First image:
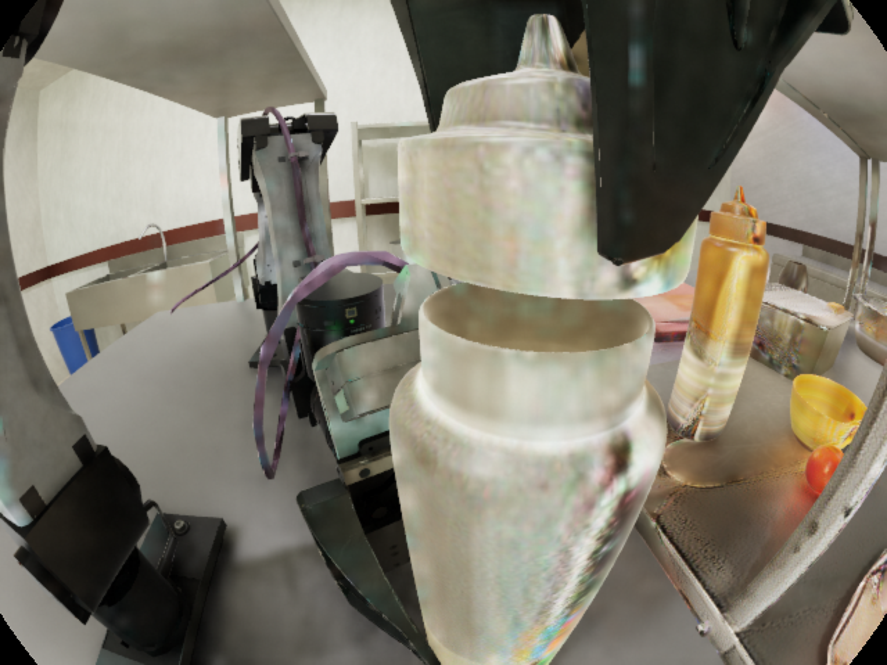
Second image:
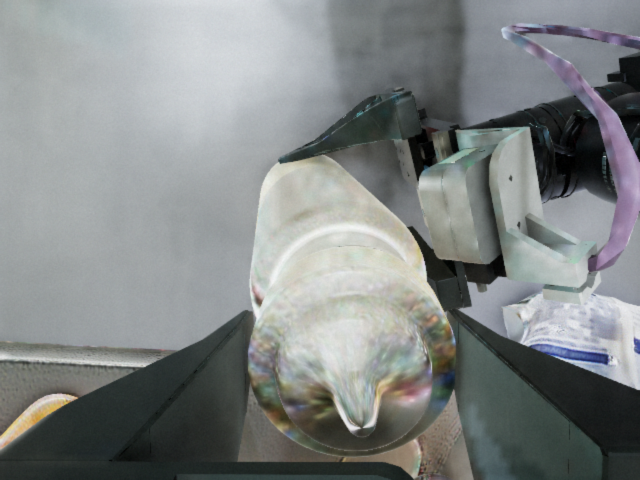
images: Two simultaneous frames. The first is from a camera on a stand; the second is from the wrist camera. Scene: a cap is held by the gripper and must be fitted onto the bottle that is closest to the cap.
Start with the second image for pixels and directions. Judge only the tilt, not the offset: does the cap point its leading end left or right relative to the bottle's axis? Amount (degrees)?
Right, 7°
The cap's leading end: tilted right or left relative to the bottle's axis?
Right
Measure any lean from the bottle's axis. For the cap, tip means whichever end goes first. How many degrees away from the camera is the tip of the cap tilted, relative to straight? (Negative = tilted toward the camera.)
4°
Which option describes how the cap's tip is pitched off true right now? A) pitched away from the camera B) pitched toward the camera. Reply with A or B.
A
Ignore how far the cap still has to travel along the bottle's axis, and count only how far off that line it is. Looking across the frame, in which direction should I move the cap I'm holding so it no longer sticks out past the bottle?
To the right.
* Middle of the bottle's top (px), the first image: (537, 303)
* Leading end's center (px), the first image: (545, 241)
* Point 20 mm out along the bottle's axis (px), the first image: (540, 212)
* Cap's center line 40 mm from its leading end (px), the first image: (550, 47)
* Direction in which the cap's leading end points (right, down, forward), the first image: [0.02, 0.87, 0.50]
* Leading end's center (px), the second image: (349, 335)
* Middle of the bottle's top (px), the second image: (350, 315)
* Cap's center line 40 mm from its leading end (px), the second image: (354, 411)
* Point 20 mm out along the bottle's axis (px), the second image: (360, 344)
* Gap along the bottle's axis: 14.2 mm
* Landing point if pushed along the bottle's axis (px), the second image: (343, 316)
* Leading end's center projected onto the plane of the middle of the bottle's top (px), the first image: (542, 306)
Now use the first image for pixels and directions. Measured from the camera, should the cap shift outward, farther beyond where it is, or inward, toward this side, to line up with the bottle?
Outward
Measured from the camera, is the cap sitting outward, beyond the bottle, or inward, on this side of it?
Inward
